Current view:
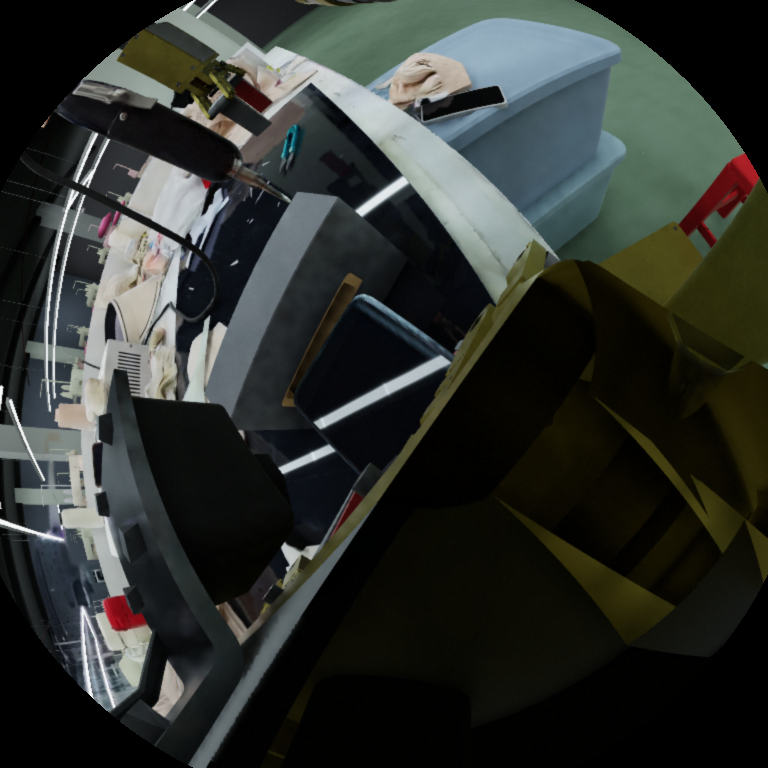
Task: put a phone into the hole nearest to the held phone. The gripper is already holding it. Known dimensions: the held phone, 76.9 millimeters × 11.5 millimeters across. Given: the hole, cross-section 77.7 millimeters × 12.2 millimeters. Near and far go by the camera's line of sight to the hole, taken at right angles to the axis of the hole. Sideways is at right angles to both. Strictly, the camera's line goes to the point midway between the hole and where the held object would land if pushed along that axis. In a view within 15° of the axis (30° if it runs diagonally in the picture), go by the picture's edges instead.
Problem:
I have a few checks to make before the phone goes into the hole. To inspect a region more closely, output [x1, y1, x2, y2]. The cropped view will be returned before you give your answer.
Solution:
[270, 210, 530, 470]
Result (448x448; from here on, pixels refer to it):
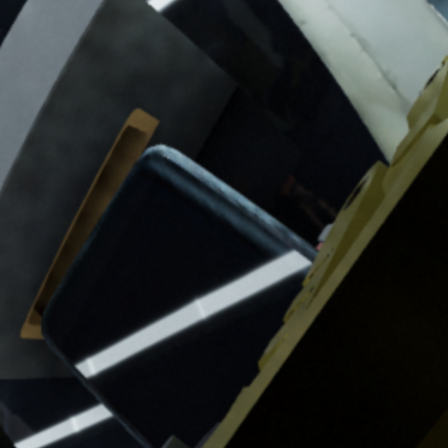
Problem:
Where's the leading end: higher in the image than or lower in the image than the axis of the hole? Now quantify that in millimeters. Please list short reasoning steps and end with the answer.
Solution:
Leading end at x=96, y=238, hole at x=85, y=230
Gap along the axis ≈ 7.2 mm
Pushed straight in, it lands at x=83, y=228
Its miss has a component of 0.3 px toward the top of the picture
Scale that way ≈ 2.94 px/mm
Offset = 0.3 / 2.94 = 0.1 mm
Answer: higher, 0.1 mm
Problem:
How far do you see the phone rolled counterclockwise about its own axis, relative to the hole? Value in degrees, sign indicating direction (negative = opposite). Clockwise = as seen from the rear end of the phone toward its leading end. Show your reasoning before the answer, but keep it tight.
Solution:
Across its leading end, its midline runs from x=47, y=320 to x=152, y=150
Matched to the hole, that would run from x=48, y=320 to x=151, y=149
So it's rolled about 1° clockwise
Answer: -1
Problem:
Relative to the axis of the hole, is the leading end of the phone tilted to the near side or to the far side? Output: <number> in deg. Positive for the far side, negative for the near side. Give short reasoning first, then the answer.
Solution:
If it were straight, the phone would be seen about 48° from end-on
It's seen about 53° from end-on
Its rear end leans 53 - 48 = 5° to the far side, so its leading end points to the near side
Answer: -5
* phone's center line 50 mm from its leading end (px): x=202, y=332
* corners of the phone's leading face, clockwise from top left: x=143, y=144, x=161, y=155, x=57, y=321, x=36, y=319
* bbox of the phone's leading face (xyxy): [36, 144, 161, 321]
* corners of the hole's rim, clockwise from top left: x=127, y=122, x=150, y=135, x=50, y=326, x=25, y=324
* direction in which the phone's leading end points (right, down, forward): [-0.70, -0.59, 0.41]
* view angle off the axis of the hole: 47 degrees
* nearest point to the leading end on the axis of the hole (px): x=97, y=239
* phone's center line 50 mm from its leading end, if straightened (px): x=204, y=320
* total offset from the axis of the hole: 0.8 mm
